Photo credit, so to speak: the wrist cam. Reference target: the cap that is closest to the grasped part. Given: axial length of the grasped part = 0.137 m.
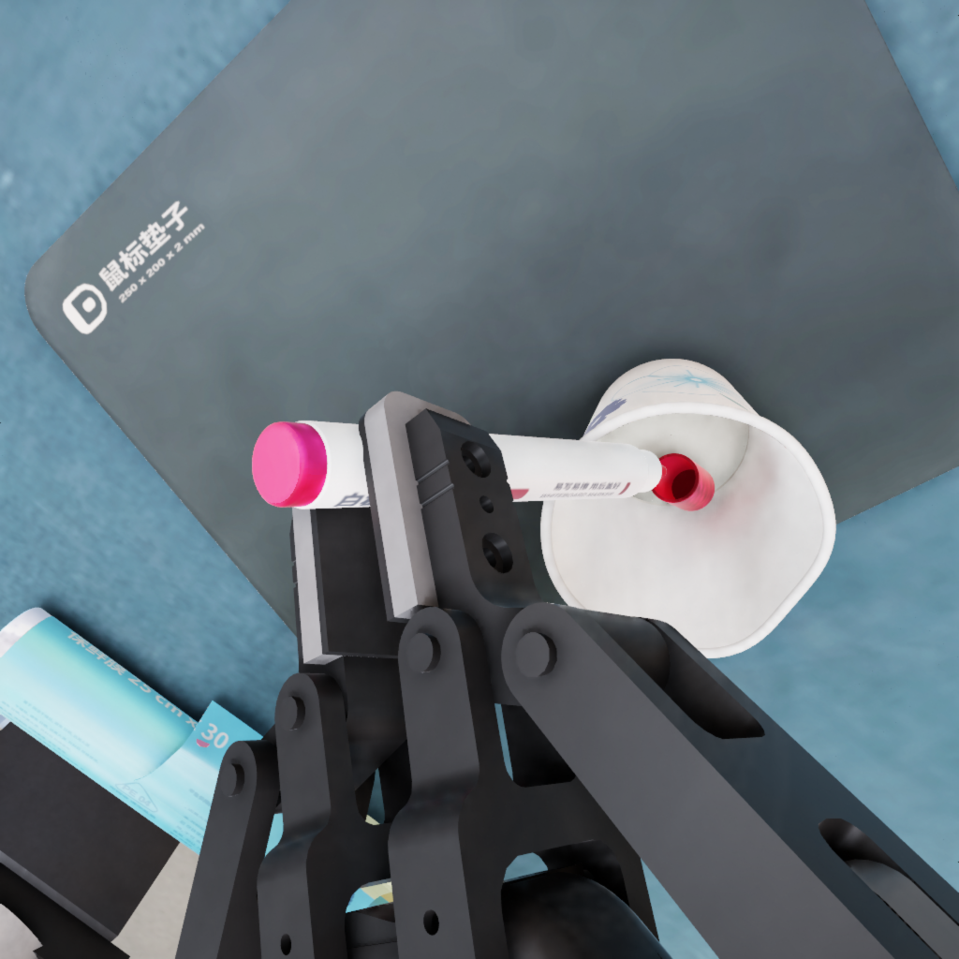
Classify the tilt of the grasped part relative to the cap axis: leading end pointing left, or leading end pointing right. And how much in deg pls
Right, 13°

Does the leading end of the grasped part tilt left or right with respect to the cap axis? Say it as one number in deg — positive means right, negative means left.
13

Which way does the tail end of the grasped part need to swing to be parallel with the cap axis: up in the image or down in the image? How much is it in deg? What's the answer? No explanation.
Up, 6°
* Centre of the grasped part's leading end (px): x=662, y=471
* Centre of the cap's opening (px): x=673, y=477
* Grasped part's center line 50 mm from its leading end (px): x=573, y=469
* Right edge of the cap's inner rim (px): x=695, y=476

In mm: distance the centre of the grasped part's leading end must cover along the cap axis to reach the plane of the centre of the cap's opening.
Can't tell exactly from nearly end-on: roughly 6 to 31 mm. A side view would help.
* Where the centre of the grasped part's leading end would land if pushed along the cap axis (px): x=672, y=477
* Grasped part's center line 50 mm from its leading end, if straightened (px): x=616, y=444
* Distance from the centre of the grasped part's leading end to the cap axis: 0.2 mm
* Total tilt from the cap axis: 14°
